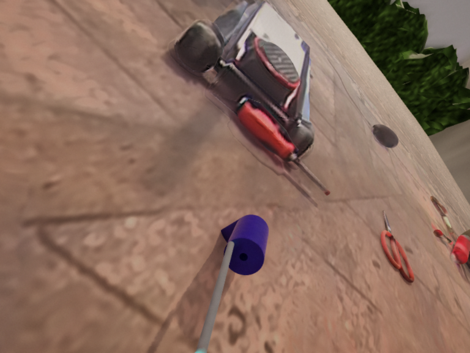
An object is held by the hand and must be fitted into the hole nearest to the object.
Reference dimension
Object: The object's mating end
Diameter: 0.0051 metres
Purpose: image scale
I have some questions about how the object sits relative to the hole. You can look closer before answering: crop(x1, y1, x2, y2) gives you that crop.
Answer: crop(180, 200, 280, 300)
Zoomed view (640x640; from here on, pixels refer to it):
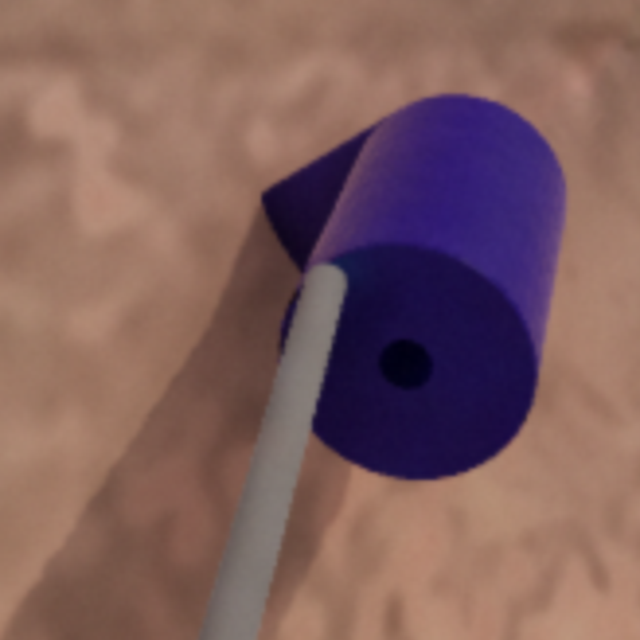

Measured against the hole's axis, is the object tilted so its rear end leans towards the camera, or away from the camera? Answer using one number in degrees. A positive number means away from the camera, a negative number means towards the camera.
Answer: 4

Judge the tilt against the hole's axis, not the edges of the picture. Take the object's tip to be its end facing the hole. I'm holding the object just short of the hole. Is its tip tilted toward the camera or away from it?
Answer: Toward the camera.

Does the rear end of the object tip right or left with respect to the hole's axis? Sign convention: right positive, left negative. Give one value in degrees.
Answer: 5

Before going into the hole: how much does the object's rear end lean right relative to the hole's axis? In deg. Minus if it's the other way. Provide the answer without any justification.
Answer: 5

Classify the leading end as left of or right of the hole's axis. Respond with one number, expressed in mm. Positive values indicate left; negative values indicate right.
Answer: 13

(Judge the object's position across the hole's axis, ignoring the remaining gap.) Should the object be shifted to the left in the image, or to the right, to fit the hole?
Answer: It should be shifted to the right.

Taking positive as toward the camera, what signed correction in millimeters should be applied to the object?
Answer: -8 mm

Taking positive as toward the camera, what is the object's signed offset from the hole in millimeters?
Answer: +8 mm
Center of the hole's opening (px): (405, 364)
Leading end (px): (326, 281)
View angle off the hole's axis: 31°
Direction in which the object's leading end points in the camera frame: [0.14, -0.31, 0.94]
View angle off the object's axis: 33°
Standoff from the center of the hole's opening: 3 mm
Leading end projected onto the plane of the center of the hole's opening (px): (330, 271)
